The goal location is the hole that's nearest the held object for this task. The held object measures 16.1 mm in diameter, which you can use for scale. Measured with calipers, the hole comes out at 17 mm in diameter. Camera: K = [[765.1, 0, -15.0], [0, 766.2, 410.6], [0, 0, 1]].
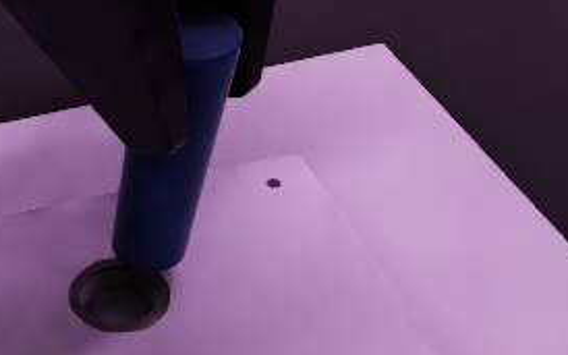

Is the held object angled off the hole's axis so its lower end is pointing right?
no

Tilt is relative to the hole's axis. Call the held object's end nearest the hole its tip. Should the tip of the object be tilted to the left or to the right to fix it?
The tip should be tilted to the right.

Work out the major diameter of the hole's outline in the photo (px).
79 px

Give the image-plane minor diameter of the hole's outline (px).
57 px

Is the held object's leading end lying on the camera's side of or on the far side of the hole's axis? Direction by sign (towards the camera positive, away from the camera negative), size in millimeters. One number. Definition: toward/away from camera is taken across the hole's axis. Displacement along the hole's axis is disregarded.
-8.4

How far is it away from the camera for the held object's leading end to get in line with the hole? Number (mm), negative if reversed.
-8.4

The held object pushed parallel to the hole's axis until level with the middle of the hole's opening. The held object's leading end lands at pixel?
[146, 267]

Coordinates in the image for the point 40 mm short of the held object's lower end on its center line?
[181, 82]

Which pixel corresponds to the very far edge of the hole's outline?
[121, 265]

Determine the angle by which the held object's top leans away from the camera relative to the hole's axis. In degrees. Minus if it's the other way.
-3

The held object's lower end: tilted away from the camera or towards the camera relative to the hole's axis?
away

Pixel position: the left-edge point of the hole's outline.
[79, 292]

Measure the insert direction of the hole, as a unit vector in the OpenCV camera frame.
[0.11, 0.56, 0.82]

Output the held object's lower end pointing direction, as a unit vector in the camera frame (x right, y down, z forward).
[0.04, 0.51, 0.86]

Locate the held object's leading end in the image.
[148, 245]

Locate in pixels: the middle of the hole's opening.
[118, 293]
